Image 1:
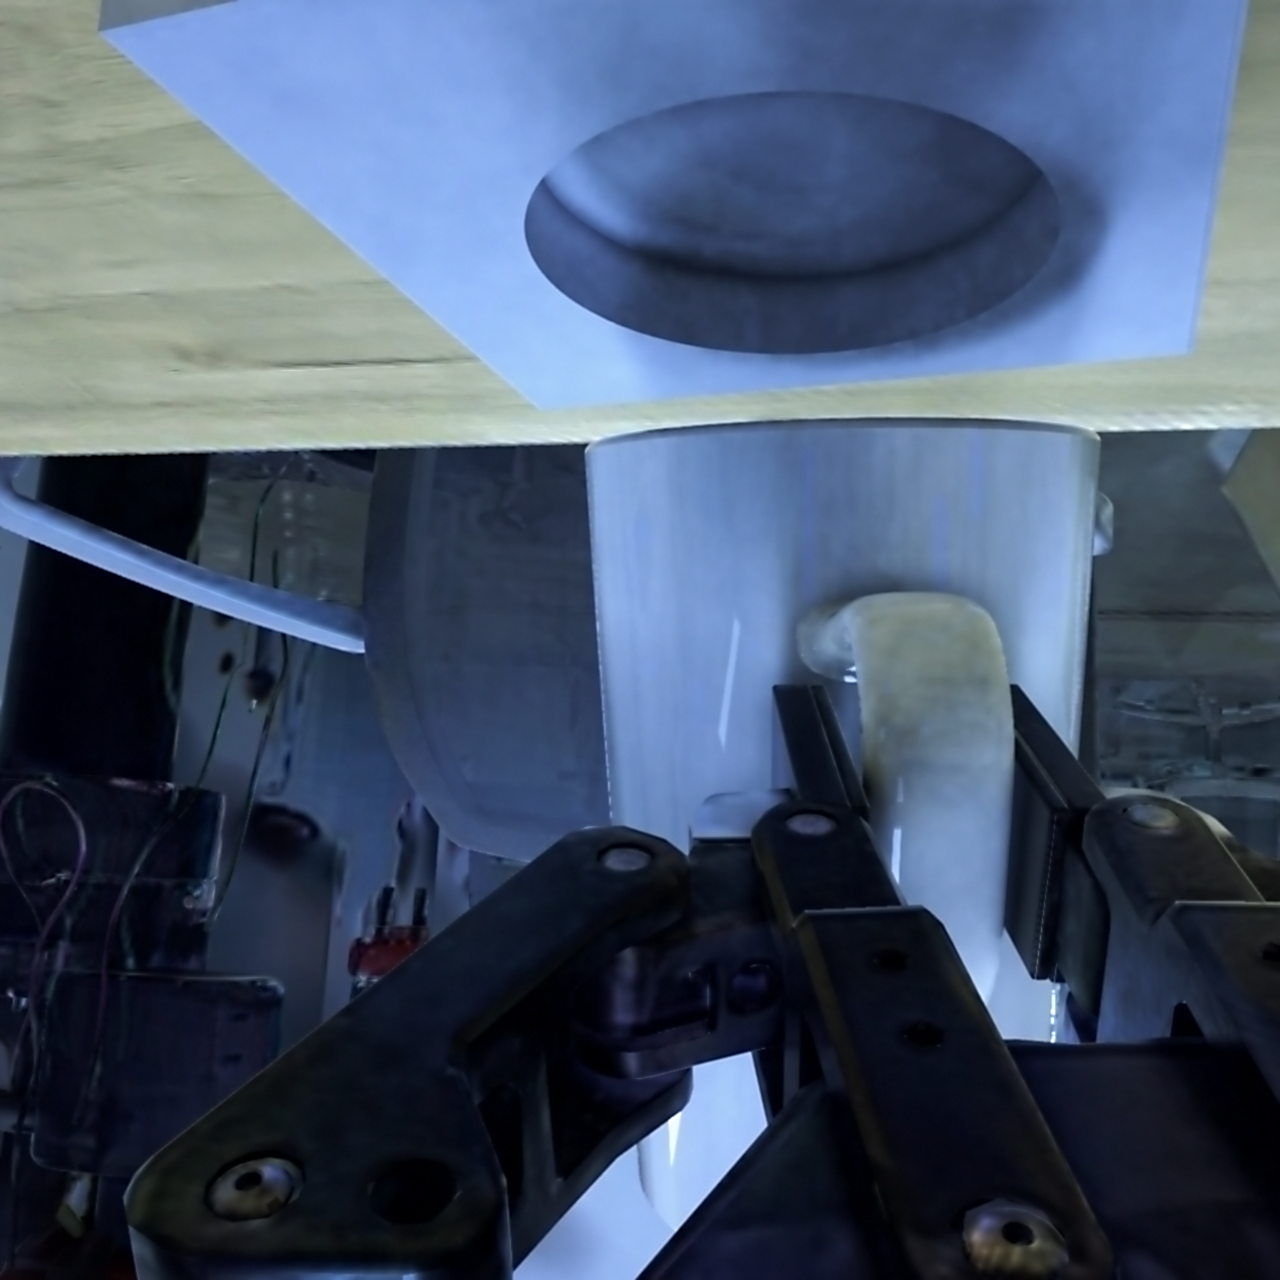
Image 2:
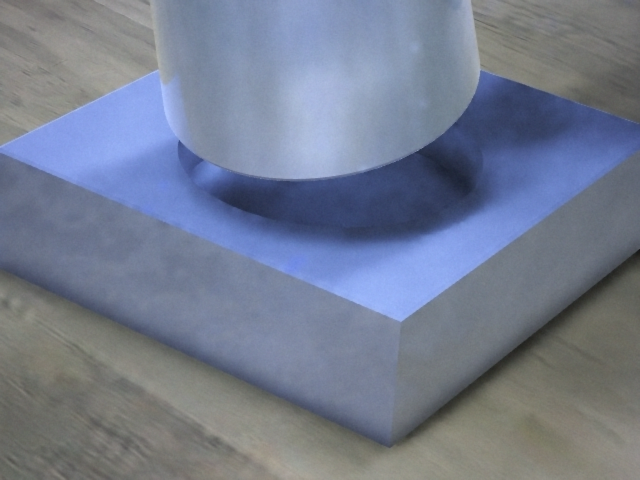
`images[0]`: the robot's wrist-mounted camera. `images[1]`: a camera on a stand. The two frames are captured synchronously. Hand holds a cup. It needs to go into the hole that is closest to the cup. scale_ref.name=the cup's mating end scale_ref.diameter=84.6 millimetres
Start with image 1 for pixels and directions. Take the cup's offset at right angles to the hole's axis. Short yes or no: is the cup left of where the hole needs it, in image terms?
No
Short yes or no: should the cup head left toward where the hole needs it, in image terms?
Yes
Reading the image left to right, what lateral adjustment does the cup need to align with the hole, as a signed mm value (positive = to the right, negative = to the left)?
-8.7 mm
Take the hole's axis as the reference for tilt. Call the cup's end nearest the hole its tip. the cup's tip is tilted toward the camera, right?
yes
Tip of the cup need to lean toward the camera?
No
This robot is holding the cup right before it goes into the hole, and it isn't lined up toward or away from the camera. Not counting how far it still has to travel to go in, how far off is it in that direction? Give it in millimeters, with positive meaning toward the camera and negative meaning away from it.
-13.2 mm
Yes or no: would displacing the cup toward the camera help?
Yes
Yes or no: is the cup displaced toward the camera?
No
